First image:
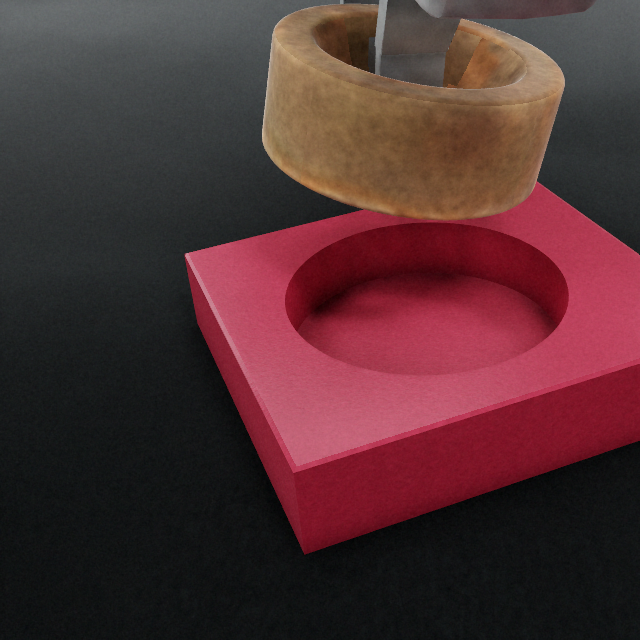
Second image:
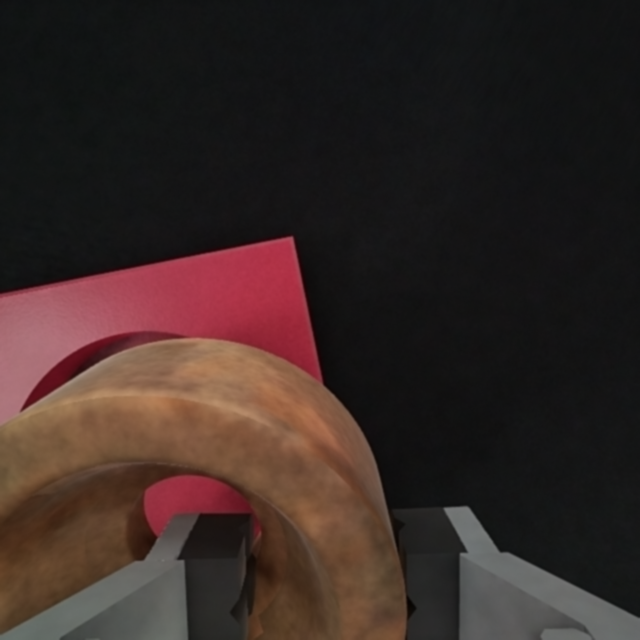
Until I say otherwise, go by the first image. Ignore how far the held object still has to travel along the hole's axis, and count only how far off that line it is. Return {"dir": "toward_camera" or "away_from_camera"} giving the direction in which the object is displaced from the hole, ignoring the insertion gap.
{"dir": "away_from_camera"}
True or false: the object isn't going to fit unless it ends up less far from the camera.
True
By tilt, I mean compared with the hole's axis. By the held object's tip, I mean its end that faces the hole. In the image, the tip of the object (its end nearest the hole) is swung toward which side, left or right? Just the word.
left
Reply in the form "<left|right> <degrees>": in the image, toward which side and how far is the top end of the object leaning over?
right 12
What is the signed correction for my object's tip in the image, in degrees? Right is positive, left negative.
12°
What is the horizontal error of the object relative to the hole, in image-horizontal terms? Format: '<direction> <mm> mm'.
left 6 mm
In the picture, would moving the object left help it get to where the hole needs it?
No
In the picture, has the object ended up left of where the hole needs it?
Yes
